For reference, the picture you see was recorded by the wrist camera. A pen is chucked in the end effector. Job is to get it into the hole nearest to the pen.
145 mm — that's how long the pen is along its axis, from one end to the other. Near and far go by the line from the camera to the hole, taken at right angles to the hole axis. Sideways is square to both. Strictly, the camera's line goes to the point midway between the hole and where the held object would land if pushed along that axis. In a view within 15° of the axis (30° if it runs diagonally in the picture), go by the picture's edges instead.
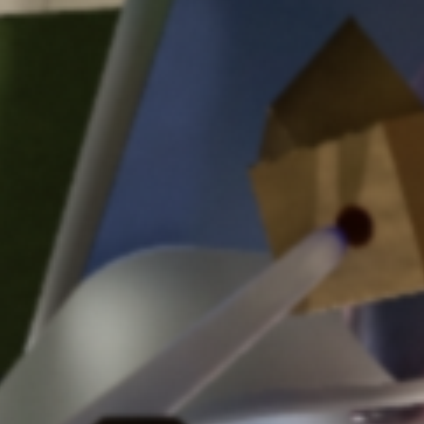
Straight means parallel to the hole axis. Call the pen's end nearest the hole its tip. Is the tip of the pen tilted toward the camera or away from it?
away
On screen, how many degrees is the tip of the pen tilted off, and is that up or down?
9°, up
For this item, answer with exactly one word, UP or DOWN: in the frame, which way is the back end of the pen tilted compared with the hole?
DOWN
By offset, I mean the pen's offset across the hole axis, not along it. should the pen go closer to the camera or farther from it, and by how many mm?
closer to the camera, 5 mm
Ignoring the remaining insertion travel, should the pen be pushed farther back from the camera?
No.
